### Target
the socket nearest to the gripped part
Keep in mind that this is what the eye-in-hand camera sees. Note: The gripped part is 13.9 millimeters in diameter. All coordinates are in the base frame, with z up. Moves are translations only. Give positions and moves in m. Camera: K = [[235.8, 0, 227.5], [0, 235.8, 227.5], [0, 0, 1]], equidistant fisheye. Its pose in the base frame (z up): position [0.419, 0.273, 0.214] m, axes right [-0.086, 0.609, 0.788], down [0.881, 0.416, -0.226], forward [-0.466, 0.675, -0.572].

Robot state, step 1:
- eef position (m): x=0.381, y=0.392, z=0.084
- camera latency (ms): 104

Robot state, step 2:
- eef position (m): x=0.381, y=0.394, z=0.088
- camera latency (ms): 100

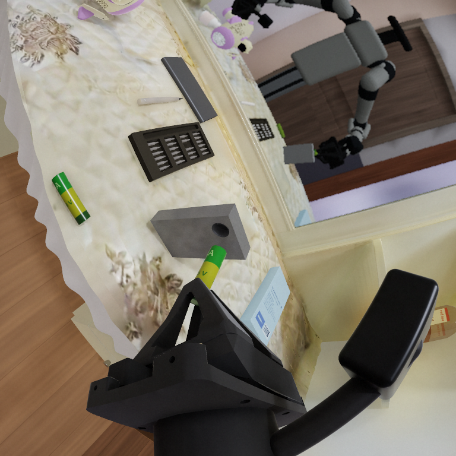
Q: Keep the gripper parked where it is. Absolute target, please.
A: x=0.381, y=0.394, z=0.088
